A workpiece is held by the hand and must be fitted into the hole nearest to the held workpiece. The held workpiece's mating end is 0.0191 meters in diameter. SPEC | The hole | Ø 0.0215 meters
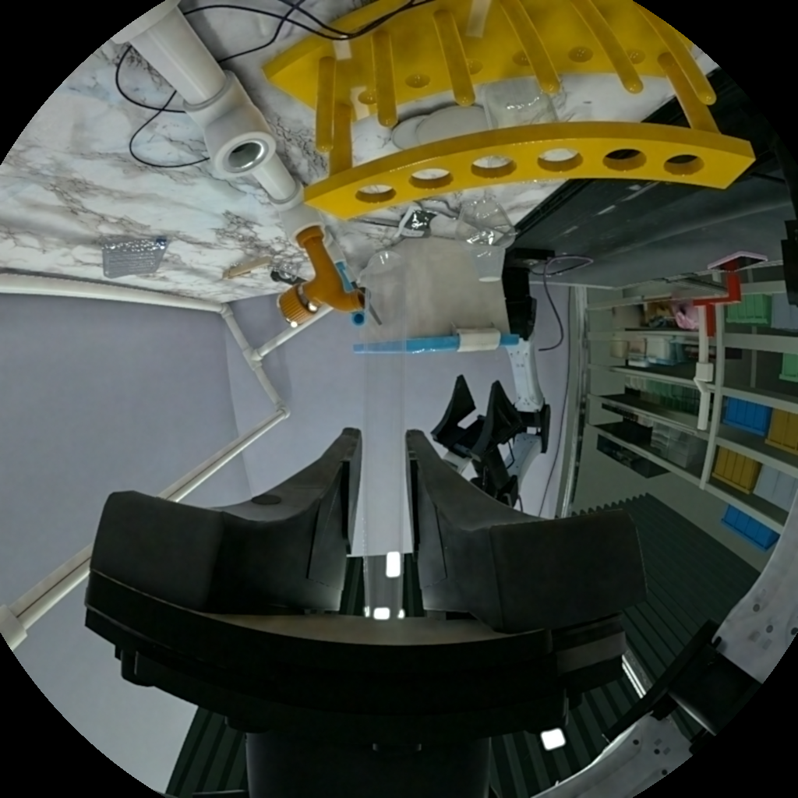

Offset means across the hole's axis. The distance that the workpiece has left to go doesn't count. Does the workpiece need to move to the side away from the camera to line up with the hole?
Yes

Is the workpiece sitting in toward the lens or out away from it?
in

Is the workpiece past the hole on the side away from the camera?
No

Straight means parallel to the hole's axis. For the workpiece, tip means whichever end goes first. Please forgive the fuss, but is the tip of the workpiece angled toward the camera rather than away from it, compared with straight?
No

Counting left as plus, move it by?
3.8 mm

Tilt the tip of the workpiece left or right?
Left

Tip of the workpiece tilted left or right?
Right
